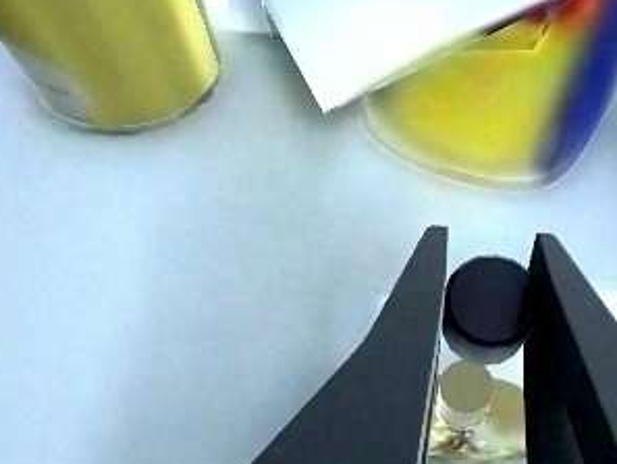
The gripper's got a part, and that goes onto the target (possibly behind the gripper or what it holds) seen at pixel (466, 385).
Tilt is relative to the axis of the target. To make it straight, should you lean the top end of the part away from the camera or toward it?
away
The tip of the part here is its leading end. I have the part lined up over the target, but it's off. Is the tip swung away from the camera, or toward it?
Away from the camera.
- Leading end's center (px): (484, 322)
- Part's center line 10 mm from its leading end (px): (491, 305)
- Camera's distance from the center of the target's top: 13.3 cm
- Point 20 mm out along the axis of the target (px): (475, 351)
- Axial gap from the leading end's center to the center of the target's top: 29.3 mm
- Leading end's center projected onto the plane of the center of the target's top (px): (470, 377)
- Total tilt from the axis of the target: 9°
